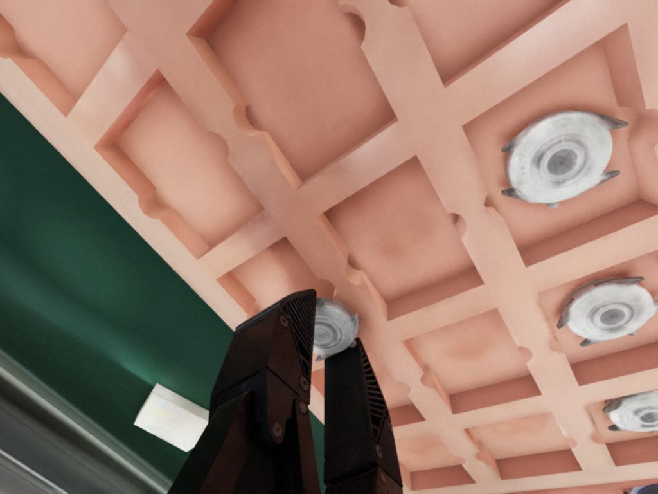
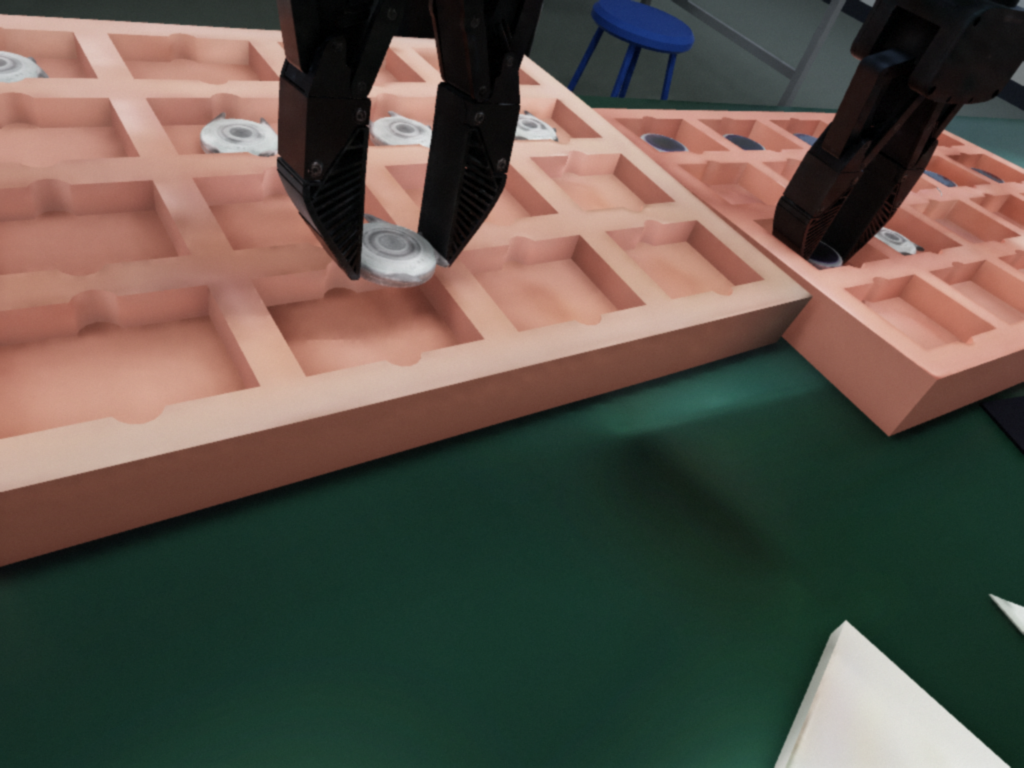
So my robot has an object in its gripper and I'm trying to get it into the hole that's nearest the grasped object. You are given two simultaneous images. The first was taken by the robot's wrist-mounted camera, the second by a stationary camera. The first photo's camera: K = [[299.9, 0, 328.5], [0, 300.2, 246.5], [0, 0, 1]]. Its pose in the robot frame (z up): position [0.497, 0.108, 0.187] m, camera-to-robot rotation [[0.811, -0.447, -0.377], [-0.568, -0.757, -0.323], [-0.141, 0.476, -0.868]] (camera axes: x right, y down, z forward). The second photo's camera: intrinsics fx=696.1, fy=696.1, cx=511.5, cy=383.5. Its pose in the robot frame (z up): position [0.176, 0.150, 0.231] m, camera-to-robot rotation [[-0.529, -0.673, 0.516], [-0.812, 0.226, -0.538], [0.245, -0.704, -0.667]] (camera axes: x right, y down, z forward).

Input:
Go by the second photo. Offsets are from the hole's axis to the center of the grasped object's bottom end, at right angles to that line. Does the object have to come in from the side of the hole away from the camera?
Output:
Yes
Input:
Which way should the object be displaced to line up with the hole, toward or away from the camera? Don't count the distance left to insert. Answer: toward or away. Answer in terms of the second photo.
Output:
toward
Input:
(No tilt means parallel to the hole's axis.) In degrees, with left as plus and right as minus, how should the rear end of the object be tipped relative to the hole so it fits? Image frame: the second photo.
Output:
+2°
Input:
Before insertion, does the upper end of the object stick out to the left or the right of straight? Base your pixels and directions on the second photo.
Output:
right
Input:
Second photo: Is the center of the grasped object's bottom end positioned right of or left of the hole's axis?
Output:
Right
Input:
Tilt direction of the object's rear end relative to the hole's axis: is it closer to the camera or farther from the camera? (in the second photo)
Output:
Farther
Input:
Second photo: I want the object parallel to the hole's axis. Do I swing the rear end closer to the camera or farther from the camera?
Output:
Closer
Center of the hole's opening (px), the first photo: x=287, y=305
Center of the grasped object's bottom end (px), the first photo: x=322, y=322
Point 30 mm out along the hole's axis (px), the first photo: x=274, y=339
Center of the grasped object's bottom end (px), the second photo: x=388, y=262
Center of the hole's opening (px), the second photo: x=369, y=310
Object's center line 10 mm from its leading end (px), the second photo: x=391, y=243
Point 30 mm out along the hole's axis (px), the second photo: x=377, y=252
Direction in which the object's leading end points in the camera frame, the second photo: [-0.28, 0.72, 0.63]
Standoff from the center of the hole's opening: 9.7 mm
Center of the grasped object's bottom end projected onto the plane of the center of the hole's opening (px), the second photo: x=385, y=279
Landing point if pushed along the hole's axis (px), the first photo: x=324, y=311
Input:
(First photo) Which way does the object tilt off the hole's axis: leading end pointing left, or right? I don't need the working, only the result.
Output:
Left
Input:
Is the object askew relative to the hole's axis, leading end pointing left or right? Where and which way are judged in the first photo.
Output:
Left
